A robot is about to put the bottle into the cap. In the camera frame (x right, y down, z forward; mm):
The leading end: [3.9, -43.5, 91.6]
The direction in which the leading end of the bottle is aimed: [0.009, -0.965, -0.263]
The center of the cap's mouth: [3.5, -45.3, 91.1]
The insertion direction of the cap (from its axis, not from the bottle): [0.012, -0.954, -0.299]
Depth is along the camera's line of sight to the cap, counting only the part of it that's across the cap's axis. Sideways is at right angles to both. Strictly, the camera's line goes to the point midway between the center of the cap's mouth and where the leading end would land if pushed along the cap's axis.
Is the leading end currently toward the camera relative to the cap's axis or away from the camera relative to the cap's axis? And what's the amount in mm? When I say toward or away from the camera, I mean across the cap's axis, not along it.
0.1 mm toward
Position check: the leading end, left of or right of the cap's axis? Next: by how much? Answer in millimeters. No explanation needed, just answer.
0.4 mm right
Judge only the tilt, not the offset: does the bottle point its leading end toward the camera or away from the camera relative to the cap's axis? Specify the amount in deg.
2° away
